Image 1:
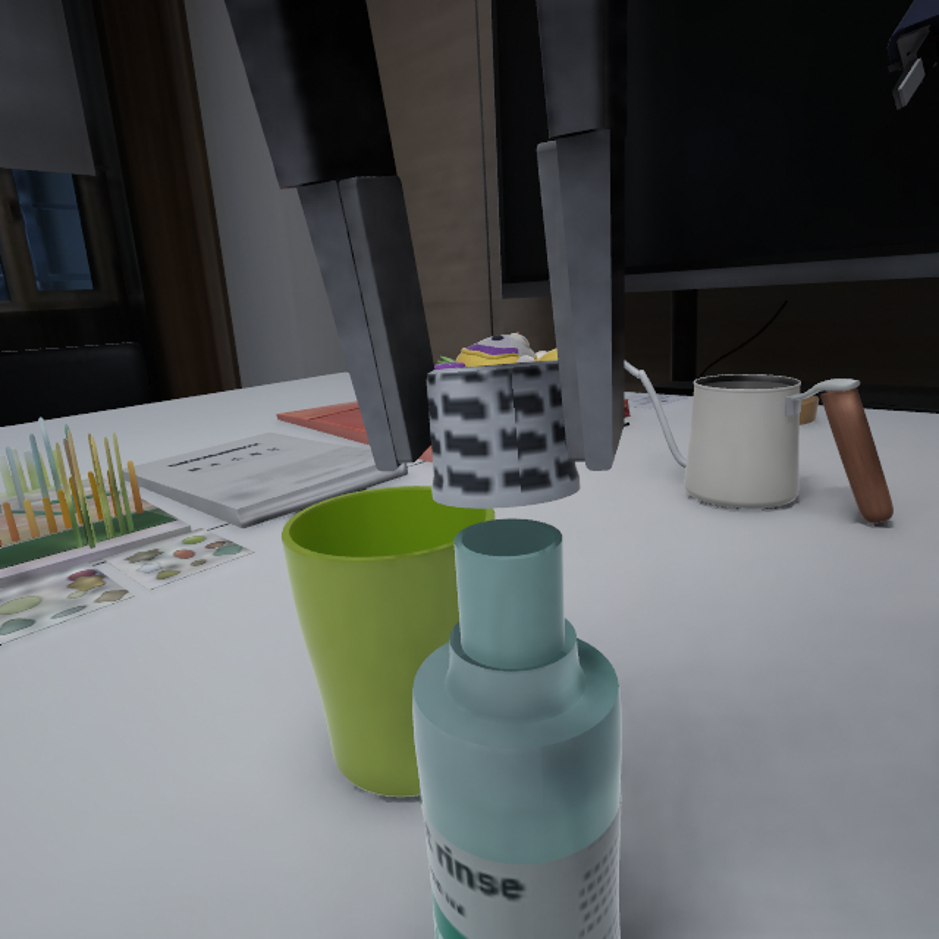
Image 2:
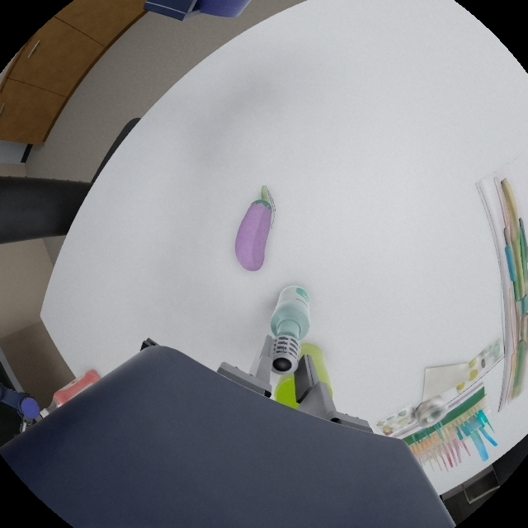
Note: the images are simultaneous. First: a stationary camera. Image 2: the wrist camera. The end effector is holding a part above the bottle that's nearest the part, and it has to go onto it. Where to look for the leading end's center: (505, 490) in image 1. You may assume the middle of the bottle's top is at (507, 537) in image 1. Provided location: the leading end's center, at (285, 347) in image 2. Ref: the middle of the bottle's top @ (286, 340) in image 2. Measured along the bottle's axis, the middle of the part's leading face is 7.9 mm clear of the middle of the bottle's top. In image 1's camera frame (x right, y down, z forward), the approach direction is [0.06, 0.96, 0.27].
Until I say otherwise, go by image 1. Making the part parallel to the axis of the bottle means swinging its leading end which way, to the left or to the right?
Left
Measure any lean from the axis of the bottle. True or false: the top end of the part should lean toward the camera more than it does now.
True
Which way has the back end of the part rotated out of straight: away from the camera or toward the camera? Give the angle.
Away from the camera, 6°
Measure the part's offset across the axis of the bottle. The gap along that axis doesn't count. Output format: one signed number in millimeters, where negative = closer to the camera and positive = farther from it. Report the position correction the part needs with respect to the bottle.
-3.4
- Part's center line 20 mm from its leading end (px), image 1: (497, 383)
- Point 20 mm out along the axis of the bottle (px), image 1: (503, 431)
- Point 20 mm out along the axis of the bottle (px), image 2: (284, 351)
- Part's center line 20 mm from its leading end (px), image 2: (282, 362)
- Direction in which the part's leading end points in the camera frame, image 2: [0.18, -0.28, 0.94]
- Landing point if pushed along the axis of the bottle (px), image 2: (286, 343)
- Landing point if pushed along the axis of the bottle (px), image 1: (507, 530)
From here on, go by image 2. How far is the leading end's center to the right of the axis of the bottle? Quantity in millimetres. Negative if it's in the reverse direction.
-0.2
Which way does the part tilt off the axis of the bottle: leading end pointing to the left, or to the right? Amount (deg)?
Left, 1°
